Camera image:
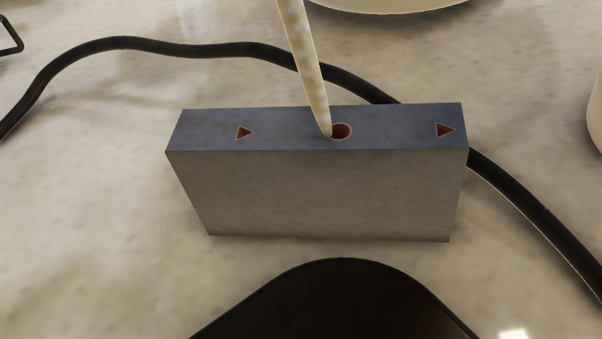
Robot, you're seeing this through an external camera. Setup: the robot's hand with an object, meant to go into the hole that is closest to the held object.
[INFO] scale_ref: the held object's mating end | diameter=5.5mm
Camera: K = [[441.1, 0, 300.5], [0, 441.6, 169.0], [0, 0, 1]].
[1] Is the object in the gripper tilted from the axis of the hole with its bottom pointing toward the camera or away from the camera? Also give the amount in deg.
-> away, 7°

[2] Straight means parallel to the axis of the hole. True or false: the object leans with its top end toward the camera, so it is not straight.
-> True

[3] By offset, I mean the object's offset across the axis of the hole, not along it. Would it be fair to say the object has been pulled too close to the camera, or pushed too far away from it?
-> pulled

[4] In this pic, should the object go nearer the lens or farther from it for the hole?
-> Farther

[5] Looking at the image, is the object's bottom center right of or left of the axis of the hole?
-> left

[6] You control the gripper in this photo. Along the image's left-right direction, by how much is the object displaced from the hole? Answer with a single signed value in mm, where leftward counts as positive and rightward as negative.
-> +3.3 mm

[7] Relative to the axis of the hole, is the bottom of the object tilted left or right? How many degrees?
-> right, 6°

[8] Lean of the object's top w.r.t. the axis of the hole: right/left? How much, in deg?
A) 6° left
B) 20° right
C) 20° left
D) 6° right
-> A

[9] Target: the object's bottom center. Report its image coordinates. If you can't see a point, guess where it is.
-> (328, 135)

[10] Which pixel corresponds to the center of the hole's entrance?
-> (339, 131)

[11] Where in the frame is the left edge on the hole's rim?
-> (327, 132)

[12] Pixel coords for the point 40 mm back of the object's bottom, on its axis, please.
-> (296, 28)

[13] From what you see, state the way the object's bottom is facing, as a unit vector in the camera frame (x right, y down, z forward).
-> [0.23, 0.54, 0.81]

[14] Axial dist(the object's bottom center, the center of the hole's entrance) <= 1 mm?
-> yes

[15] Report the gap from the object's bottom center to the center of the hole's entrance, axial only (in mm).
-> 0.9 mm

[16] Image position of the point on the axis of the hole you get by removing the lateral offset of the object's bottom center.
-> (338, 129)
